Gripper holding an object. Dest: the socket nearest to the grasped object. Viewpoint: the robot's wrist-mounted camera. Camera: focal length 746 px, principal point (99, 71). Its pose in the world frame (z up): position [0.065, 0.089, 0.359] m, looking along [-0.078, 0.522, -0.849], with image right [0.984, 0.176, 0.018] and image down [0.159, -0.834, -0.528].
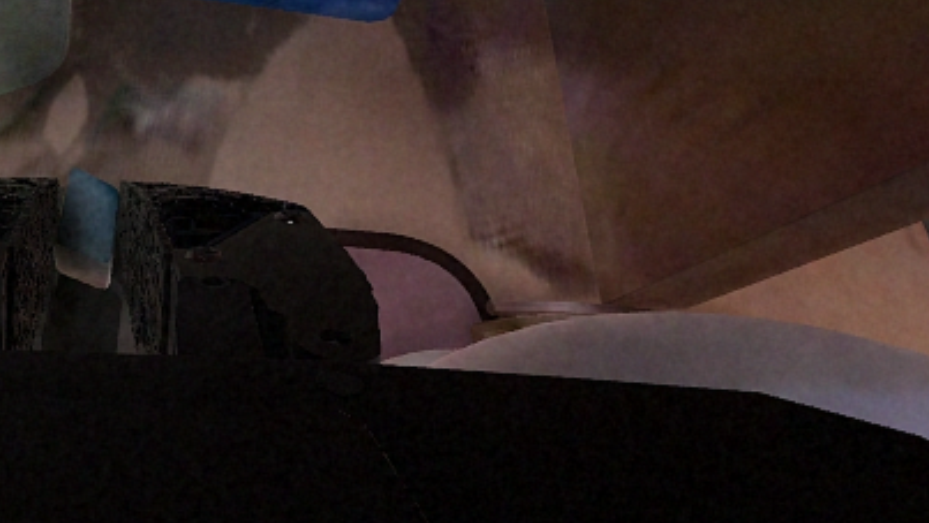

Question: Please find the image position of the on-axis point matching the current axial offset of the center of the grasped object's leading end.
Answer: (85, 307)
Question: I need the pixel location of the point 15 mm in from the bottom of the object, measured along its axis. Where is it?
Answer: (89, 214)
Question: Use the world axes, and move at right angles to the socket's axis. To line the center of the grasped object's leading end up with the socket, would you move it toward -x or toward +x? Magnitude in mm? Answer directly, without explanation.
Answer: +x, 2.0 mm
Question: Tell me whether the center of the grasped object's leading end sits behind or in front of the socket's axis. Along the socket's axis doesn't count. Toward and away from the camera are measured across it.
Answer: Behind
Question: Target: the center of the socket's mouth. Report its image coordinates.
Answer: (85, 314)
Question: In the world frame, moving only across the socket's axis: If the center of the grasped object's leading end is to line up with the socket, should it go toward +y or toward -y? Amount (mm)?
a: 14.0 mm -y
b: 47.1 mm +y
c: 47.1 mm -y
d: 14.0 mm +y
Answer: a
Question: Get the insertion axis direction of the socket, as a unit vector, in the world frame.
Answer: [0.00, 0.00, -1.00]
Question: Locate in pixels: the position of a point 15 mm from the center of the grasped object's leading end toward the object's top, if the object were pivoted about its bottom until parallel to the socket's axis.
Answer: (88, 219)
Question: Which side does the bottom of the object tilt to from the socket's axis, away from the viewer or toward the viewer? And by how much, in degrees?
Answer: Toward, 4°
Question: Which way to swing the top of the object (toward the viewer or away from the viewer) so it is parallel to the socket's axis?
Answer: Toward
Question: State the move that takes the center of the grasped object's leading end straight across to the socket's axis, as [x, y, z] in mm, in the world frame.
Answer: [2.0, -14.0, 0.0]
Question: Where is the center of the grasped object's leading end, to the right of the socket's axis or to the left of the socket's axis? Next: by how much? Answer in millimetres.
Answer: Right, 0.4 mm
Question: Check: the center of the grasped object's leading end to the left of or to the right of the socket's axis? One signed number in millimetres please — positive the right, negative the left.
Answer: 0.4
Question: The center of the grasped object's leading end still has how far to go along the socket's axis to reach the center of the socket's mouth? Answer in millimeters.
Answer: Hard to tell when looking along the axis: about 0 to 15 mm. A side view would help.
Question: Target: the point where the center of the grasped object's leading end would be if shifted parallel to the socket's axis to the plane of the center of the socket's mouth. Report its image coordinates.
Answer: (88, 252)
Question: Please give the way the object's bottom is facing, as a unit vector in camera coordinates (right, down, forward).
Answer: [-0.03, 0.59, 0.81]
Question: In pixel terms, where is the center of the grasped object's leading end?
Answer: (88, 243)
